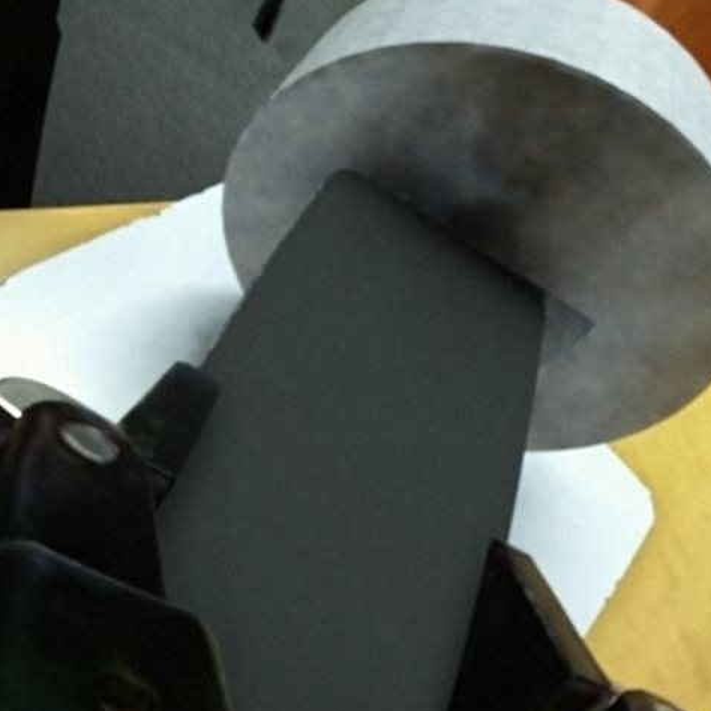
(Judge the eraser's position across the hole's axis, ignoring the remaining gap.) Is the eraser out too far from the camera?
No
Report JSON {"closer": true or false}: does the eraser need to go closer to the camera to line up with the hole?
{"closer": false}
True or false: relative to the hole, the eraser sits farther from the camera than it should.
False
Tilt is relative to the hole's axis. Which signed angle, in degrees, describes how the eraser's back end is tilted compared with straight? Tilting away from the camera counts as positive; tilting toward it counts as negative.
-7°
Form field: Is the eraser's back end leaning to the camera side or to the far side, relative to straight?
The back end leans 7° to the camera side.
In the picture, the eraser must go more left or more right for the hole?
More right
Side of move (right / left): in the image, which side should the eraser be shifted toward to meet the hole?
Right
